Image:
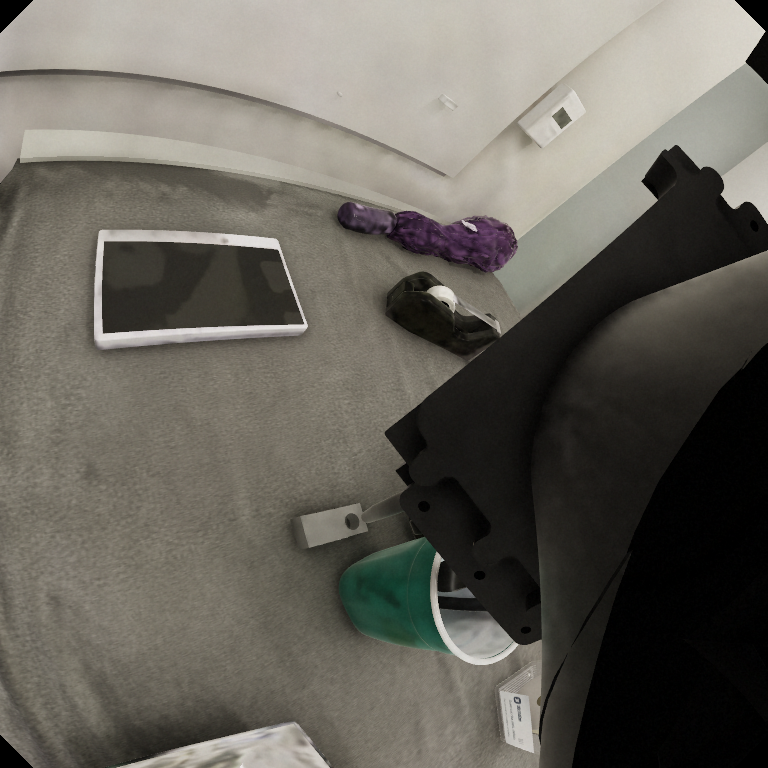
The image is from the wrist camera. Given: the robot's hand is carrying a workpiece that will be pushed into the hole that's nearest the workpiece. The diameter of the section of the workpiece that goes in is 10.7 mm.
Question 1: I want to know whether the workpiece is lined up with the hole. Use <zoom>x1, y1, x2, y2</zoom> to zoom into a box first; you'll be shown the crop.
<zoom>310, 470, 410, 570</zoom>
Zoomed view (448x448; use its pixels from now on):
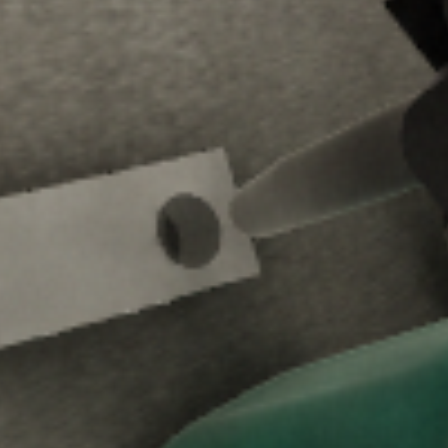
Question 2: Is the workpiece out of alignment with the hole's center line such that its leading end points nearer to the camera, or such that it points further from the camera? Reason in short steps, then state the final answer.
If it were straight, the workpiece would be seen about 35° from end-on
It's seen about 28° from end-on
Its rear end leans 35 - 28 = 7° nearer to the camera, so its leading end points further from the camera
Answer: Further
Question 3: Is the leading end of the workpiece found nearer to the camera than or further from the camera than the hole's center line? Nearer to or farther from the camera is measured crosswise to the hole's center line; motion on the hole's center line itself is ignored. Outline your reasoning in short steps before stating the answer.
Leading end at (250, 213), hole at (189, 230)
Gap along the axis ≈ 14.6 mm
Pushed straight in, it lands at (204, 226)
Its miss has a component of 15.7 px further from the camera
Scale that way ≈ 4.8 px/mm
Offset = 15.7 / 4.8 = 3.3 mm
Answer: Further
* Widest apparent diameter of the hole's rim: 77 px
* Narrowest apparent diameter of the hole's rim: 63 px
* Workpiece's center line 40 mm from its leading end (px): (365, 161)
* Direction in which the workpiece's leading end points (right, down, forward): [-0.46, 0.50, 0.73]
